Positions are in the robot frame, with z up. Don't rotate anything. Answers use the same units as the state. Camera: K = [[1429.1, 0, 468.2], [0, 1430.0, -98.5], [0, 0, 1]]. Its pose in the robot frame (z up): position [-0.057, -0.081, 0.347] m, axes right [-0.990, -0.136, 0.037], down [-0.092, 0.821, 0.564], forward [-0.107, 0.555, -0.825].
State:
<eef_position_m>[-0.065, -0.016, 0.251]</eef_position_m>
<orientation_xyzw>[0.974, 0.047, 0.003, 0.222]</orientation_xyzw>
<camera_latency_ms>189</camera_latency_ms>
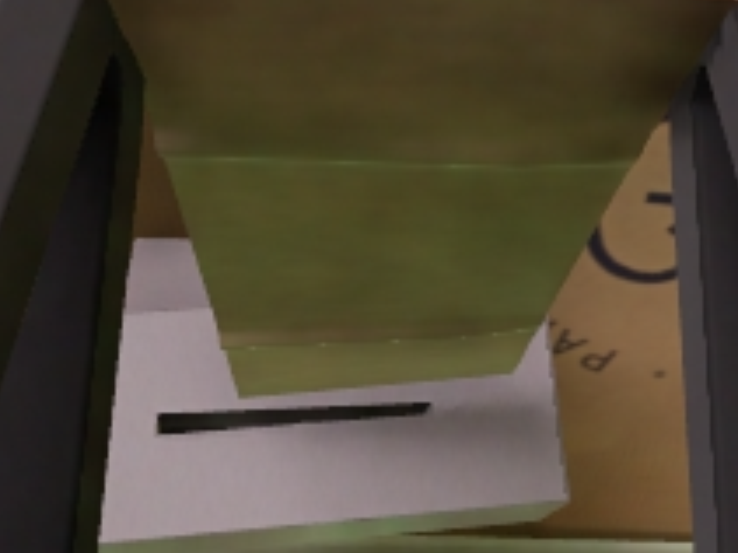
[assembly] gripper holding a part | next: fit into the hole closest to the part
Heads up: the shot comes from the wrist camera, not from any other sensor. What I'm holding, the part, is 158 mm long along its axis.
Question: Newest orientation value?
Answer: [0.974, 0.047, 0.003, 0.222]

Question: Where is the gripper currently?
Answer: [-0.065, -0.016, 0.251]

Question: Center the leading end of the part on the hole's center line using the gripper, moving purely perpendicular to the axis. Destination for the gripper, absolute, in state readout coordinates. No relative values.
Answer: [-0.052, -0.015, 0.253]
